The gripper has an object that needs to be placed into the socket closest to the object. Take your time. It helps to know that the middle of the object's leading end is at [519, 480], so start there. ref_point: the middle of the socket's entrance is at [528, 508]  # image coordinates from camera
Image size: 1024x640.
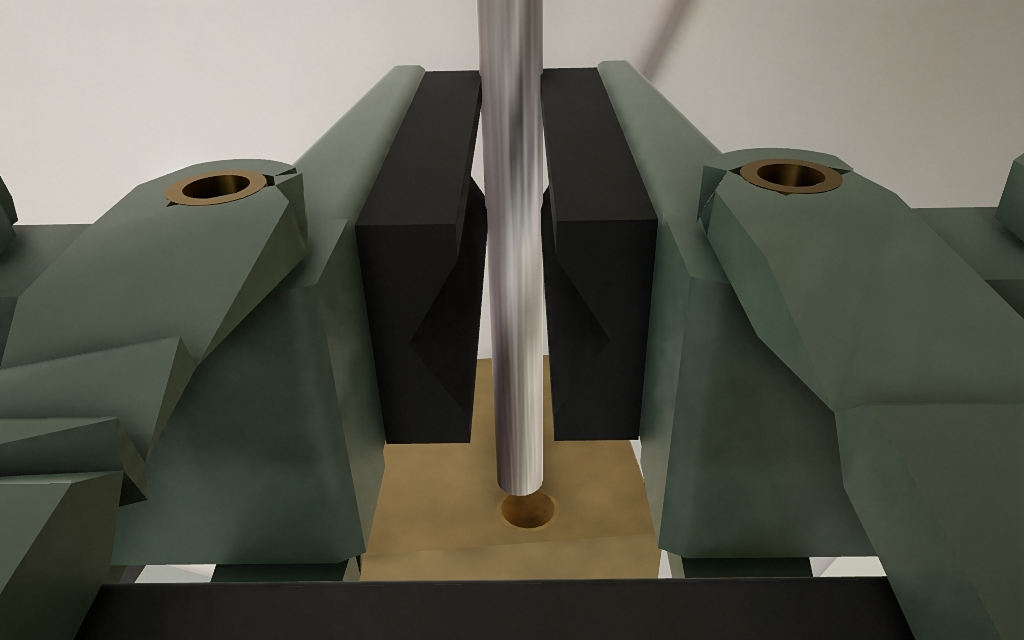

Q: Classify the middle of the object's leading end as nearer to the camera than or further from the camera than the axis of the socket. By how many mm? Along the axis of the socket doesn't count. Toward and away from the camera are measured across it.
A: further, 4 mm
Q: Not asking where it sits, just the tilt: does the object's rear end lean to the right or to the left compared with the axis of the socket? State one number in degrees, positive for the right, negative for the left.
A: 0
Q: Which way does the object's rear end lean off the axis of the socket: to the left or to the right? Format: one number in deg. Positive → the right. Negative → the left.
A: 0
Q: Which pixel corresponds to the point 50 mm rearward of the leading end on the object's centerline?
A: [514, 222]
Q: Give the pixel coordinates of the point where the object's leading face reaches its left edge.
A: [496, 481]
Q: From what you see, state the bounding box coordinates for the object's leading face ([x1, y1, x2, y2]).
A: [497, 464, 543, 497]
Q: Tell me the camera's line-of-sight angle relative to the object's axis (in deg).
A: 47°
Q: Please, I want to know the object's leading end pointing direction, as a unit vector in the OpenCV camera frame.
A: [0.02, 0.86, 0.51]
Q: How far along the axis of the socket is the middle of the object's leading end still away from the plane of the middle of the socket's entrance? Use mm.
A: 3 mm
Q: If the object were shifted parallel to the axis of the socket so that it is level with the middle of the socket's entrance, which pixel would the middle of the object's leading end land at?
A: [520, 494]
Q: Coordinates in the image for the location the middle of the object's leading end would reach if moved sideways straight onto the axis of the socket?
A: [528, 494]
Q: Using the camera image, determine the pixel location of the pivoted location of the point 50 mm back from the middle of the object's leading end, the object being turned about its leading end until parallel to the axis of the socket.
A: [517, 220]
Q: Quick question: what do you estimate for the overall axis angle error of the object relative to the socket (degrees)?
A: 1°
